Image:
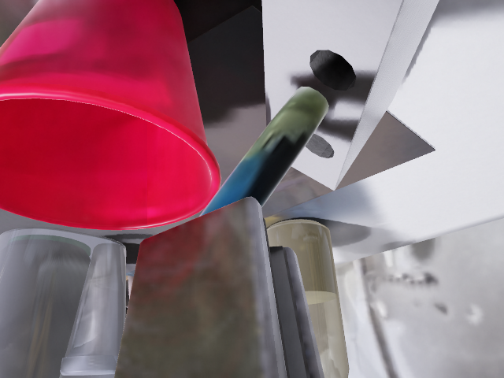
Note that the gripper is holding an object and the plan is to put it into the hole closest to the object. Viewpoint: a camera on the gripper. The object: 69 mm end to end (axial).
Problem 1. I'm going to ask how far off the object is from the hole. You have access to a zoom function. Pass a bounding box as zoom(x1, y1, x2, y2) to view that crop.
zoom(200, 0, 390, 190)
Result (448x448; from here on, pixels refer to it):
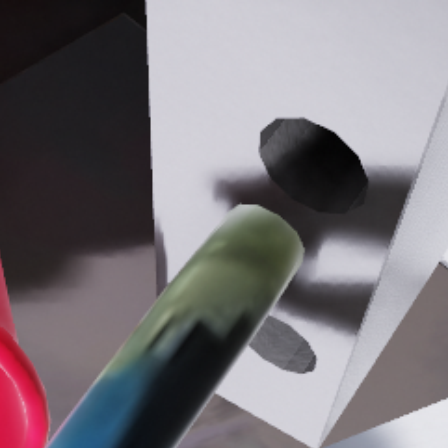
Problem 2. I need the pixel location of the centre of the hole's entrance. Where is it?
(311, 167)
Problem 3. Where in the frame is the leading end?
(265, 236)
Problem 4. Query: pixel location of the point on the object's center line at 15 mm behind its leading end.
(191, 337)
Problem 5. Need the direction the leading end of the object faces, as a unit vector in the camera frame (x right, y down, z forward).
[0.56, -0.77, 0.31]
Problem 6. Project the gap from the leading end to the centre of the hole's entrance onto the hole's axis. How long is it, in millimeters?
6.7 mm
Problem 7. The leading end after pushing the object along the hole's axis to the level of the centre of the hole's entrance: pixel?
(296, 194)
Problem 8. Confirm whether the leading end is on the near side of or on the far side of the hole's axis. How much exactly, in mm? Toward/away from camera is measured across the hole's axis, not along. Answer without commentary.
5.2 mm to the far side
